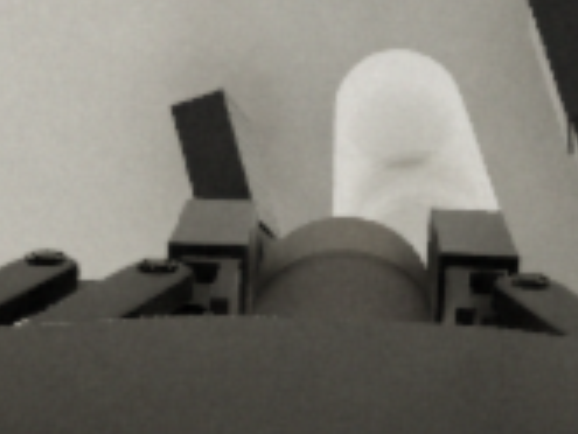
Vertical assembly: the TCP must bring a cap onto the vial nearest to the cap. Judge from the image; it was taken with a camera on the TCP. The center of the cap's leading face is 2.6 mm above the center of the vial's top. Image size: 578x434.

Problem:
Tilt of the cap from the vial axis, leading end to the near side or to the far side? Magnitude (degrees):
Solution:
near side, 3.4 deg

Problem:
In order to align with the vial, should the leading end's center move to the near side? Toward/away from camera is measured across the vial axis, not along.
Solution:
yes

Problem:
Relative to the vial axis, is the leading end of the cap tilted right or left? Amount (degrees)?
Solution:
right, 0.3 deg
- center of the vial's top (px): (422, 264)
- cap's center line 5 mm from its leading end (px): (341, 315)
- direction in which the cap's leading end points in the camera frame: [0.00, -0.36, 0.93]
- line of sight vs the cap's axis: 22.5 deg
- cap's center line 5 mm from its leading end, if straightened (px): (341, 313)
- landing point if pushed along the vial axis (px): (342, 291)
